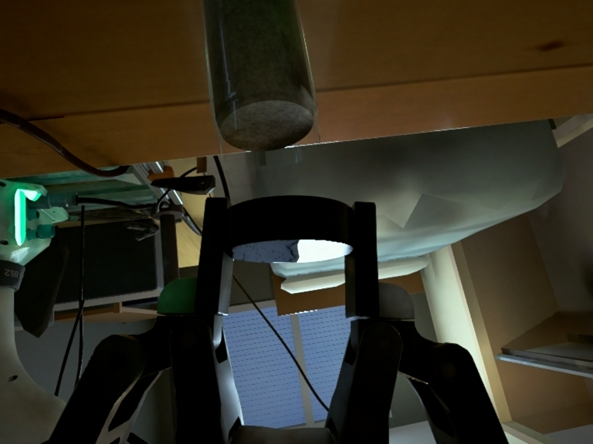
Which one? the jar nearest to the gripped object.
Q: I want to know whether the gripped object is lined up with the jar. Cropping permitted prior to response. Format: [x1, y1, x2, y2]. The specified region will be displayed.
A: [100, 70, 390, 360]
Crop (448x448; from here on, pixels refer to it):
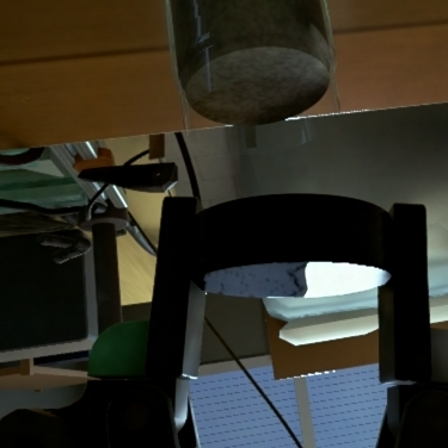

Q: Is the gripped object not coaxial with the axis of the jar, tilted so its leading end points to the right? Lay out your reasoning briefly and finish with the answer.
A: Leading end at (291, 225)
10 mm back along its center line: (292, 269)
If it were straight, that would be at (297, 268)
The difference has a component of 5.5 px to the left
At about 4.56 px/mm, that's 5.5 / 4.56 = 1.2 mm
Its tail end leans asin(1.2 / 10) = 7° that way, so its leading end points to the right
So: Yes

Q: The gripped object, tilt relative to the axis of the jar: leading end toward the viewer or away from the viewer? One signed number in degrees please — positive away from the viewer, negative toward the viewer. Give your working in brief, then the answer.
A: If it were straight, the gripped object would be seen about 73° from end-on
It's seen about 74° from end-on
Its tail end leans 74 - 73 = 1° away from the viewer, so its leading end points toward the viewer
So: -1

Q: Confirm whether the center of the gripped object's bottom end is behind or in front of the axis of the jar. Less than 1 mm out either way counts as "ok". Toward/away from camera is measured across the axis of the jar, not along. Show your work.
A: Leading end at (291, 225), jar at (258, 91)
Gap along the axis ≈ 38.7 mm
Pushed straight on, it lands at (267, 75)
Its miss has a component of 14.2 px toward the viewer
Scale that way ≈ 2.18 px/mm
Offset = 14.2 / 2.18 = 6.5 mm
So: In front
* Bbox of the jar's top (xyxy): [185, 47, 329, 125]
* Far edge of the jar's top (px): (264, 124)
